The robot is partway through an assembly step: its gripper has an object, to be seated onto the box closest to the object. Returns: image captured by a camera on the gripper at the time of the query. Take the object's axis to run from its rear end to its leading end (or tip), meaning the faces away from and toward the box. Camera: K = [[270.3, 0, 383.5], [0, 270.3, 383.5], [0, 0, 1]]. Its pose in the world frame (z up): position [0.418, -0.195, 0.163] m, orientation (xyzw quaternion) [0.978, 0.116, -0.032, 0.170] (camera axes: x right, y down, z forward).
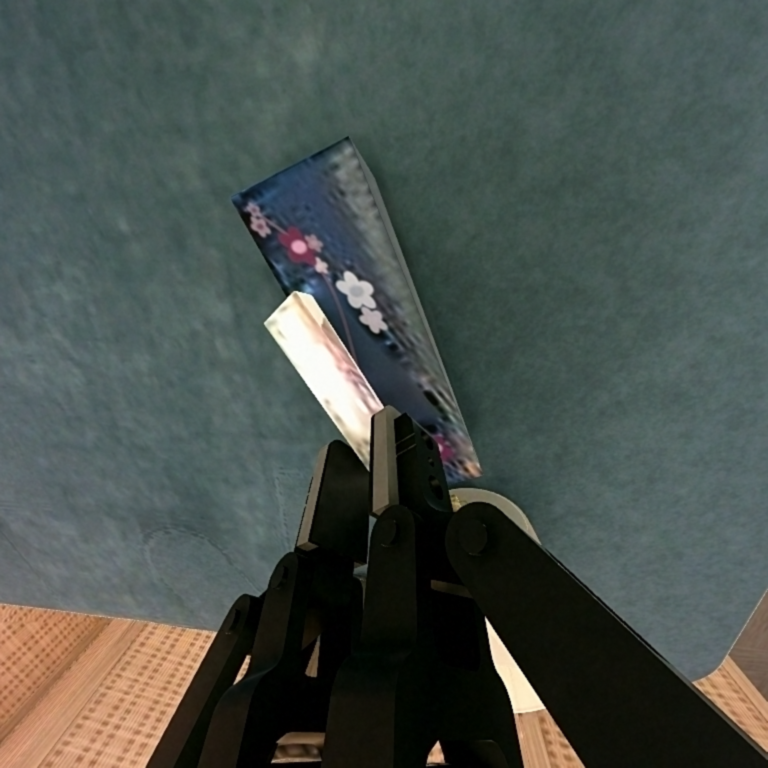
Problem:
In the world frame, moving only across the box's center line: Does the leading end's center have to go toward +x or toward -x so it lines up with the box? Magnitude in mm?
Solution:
4.5 mm +x

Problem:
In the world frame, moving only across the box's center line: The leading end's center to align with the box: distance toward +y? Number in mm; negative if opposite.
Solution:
10.9

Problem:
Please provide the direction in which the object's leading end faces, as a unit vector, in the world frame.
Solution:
[0.24, -0.04, -0.97]

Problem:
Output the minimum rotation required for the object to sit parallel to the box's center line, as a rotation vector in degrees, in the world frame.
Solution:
[2, 14, 0]

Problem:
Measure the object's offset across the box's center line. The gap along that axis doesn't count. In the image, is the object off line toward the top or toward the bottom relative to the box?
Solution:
Toward the bottom

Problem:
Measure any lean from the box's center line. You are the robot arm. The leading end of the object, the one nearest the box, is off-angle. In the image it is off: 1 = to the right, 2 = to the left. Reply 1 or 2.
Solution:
1

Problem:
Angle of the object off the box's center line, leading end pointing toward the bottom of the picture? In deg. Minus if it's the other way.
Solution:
5

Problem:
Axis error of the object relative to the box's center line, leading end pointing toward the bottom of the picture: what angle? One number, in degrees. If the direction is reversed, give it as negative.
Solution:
5

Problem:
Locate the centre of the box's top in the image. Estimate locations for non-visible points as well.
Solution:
(372, 352)

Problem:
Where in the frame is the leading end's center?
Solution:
(346, 389)

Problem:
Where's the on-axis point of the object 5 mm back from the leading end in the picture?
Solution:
(340, 392)

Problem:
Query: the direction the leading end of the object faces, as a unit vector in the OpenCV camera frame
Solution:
[0.33, -0.22, 0.92]

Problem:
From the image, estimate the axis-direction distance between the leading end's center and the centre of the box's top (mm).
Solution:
24.8

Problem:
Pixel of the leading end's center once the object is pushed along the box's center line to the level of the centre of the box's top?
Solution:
(358, 372)

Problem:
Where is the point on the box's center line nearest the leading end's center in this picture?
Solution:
(362, 366)
